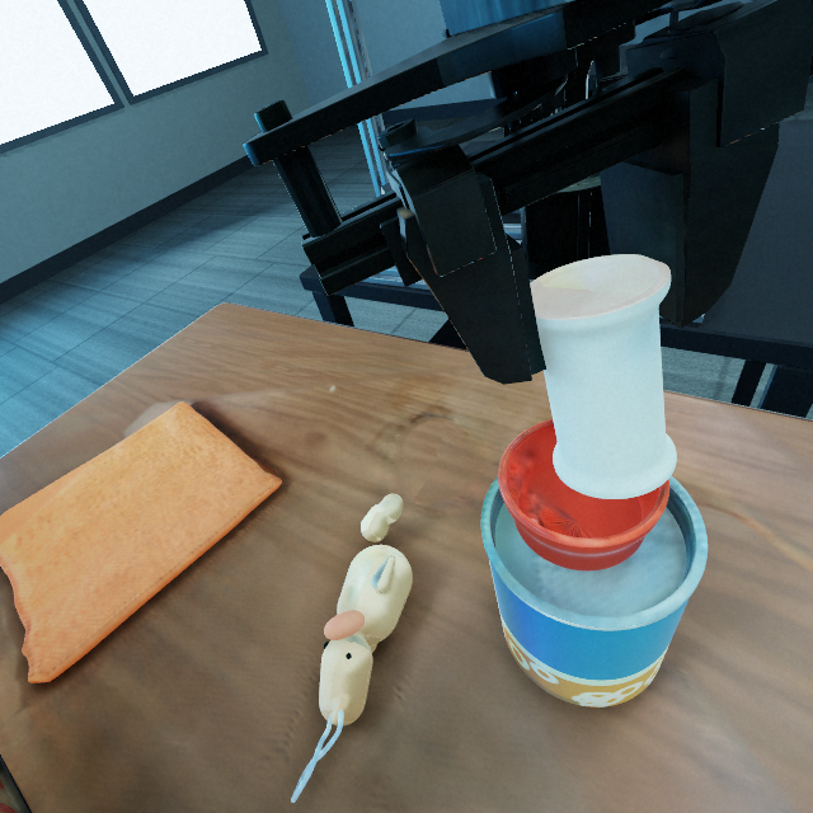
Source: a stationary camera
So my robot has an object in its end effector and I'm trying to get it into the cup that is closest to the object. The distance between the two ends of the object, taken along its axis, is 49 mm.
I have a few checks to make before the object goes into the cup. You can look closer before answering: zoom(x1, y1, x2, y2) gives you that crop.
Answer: zoom(373, 230, 813, 670)
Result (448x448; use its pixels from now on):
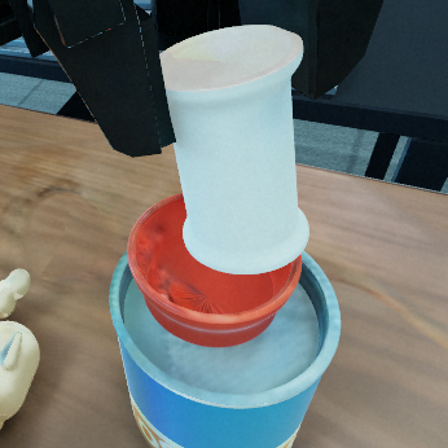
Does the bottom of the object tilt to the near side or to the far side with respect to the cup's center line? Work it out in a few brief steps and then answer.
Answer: If it were straight, the object would be seen about 40° from end-on
It's seen about 47° from end-on
Its top leans 47 - 40 = 7° to the far side, so its bottom points to the near side
Final answer: near side
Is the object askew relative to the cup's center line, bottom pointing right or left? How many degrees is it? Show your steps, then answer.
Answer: Bottom at [243, 233]
30 mm back along its center line: [230, 134]
If it were straight, that would be at [253, 143]
The difference has a component of 24.0 px left
At about 4.99 px/mm, that's 24.0 / 4.99 = 4.8 mm
Its top leans asin(4.8 / 30) = 9° that way, so its bottom points right
Final answer: right, 9°
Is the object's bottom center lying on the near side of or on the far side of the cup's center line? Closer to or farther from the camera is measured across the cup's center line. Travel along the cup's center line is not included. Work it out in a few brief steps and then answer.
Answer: Bottom at [243, 233], cup at [209, 247]
Gap along the axis ≈ 14.7 mm
Pushed straight in, it lands at [239, 266]
Its miss has a component of 15.9 px to the near side
Scale that way ≈ 2.83 px/mm
Offset = 15.9 / 2.83 = 5.6 mm
Final answer: near side
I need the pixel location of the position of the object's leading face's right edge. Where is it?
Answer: [309, 233]
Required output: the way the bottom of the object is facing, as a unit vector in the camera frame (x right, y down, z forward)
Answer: [0.32, 0.79, 0.51]
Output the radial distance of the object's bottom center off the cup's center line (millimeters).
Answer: 9.9 mm
